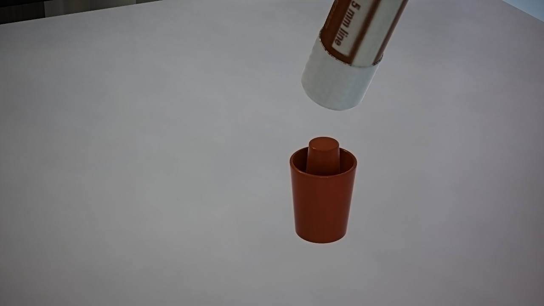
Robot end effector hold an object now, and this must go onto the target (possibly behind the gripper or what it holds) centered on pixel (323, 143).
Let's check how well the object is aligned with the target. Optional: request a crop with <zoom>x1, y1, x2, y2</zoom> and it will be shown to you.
<zoom>250, 0, 510, 260</zoom>
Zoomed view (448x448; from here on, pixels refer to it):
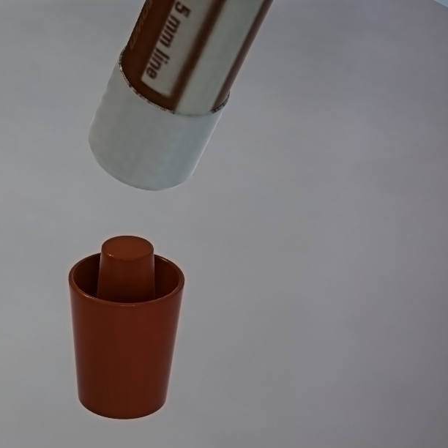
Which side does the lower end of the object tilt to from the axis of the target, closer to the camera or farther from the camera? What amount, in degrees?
18° farther
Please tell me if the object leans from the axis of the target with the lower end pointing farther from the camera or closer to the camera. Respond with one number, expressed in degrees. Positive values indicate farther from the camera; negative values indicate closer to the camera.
18
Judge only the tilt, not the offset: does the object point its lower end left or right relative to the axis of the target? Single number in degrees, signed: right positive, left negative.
-17
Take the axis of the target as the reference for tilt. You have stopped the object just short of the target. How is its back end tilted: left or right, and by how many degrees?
Right, 17°
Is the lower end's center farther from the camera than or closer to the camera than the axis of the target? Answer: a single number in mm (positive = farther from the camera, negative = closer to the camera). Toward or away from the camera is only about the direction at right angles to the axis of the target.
-1
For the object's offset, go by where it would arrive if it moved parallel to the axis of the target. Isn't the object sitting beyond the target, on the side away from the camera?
No
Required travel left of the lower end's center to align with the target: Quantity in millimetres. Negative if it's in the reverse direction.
1
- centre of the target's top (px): (127, 246)
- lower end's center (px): (139, 152)
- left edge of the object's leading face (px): (85, 138)
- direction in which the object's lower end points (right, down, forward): [-0.28, 0.66, 0.70]
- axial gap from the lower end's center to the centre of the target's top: 17 mm
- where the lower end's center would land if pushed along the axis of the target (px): (136, 249)
